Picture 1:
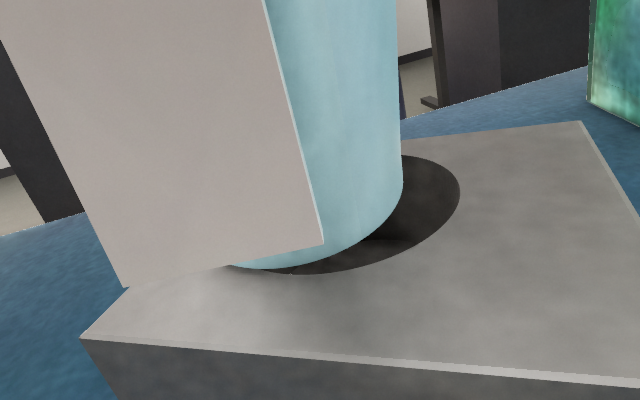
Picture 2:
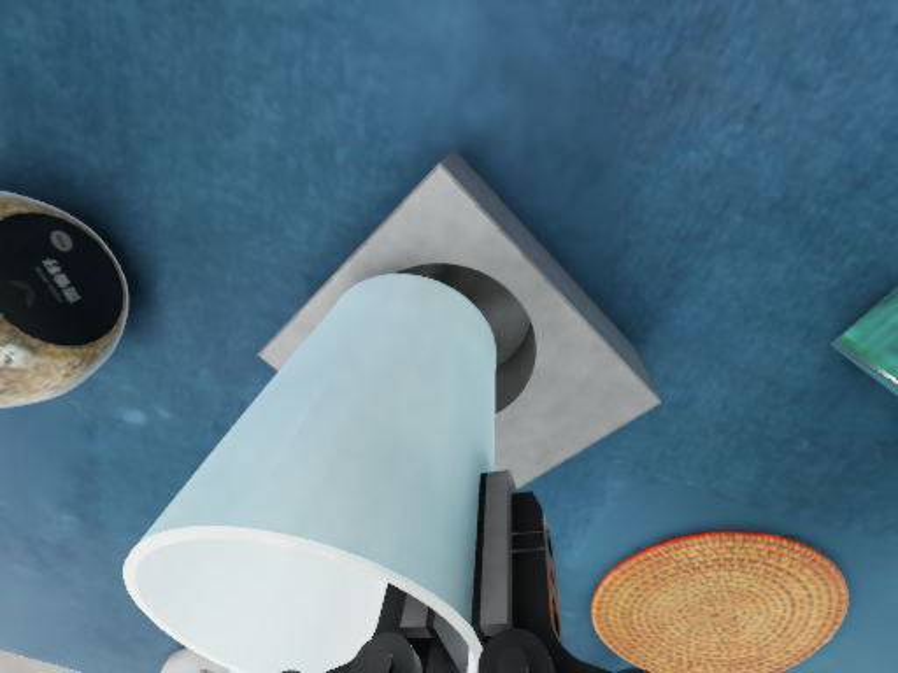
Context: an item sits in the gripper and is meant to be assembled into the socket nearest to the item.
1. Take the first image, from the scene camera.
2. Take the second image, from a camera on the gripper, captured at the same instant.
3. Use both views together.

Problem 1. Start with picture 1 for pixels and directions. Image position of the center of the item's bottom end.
(296, 192)
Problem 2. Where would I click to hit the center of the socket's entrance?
(339, 201)
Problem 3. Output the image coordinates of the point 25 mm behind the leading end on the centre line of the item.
(274, 120)
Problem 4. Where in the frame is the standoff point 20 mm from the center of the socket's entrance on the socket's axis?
(325, 144)
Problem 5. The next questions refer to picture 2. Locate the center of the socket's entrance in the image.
(443, 351)
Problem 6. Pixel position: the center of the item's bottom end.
(410, 349)
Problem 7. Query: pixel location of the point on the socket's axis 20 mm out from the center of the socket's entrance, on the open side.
(436, 377)
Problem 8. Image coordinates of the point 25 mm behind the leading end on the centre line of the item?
(394, 393)
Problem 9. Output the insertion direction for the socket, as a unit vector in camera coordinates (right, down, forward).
[0.11, -0.46, 0.88]
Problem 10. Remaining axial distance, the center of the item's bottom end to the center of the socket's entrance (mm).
7.3 mm
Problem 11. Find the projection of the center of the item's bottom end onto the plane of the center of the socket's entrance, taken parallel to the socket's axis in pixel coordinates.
(414, 340)
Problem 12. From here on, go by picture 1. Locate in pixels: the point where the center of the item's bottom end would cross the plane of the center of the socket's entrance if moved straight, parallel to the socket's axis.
(301, 212)
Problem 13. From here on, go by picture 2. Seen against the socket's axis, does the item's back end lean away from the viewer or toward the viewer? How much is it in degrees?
9° away
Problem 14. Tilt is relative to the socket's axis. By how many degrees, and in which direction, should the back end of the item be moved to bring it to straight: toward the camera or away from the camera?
9°, toward the camera
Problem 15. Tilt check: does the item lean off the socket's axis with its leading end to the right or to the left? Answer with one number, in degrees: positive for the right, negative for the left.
1
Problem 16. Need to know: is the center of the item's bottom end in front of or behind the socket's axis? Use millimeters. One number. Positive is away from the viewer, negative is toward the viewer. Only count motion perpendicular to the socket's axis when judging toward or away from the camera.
-0.8
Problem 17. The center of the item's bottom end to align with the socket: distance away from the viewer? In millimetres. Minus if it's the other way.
0.8
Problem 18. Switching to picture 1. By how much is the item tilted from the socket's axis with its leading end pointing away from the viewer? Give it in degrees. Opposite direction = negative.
9
